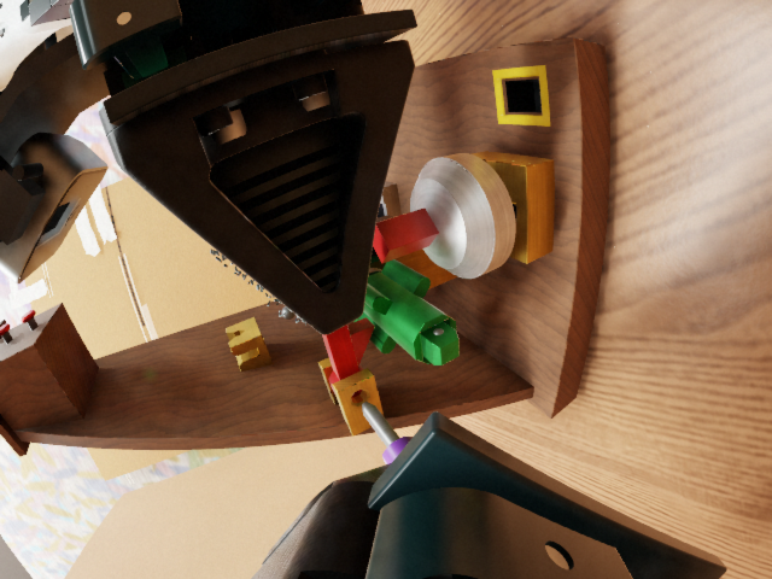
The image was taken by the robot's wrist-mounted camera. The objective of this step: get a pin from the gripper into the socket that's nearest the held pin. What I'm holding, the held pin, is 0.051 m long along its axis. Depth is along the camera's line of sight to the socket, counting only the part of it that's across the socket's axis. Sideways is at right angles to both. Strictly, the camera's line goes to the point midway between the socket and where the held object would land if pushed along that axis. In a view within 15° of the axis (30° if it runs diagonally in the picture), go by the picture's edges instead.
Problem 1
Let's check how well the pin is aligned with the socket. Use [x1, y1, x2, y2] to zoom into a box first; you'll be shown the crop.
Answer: [310, 370, 440, 500]
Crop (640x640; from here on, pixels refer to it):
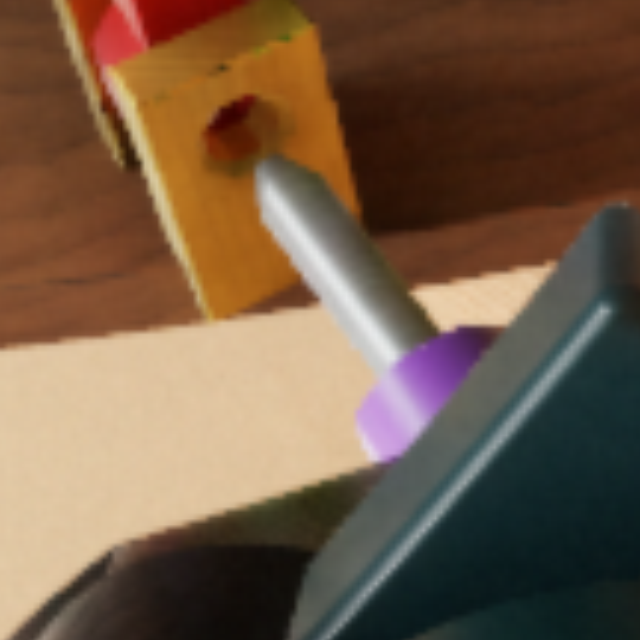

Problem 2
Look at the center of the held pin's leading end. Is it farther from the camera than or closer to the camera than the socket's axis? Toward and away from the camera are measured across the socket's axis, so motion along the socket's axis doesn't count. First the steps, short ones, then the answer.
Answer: Leading end at (269, 165), socket at (246, 135)
Gap along the axis ≈ 1.8 mm
Pushed straight in, it lands at (259, 152)
Its miss has a component of 22.0 px farther from the camera
Scale that way ≈ 8.41 px/mm
Offset = 22.0 / 8.41 = 2.6 mm
So: farther

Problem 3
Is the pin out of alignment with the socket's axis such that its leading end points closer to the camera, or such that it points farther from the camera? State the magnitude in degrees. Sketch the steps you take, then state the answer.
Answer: If it were straight, the pin would be seen about 47° from end-on
It's seen about 54° from end-on
Its rear end leans 54 - 47 = 7° farther from the camera, so its leading end points closer to the camera
So: 7° closer
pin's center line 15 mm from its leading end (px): (363, 292)
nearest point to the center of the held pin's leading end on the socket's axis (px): (256, 148)
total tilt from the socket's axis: 7°
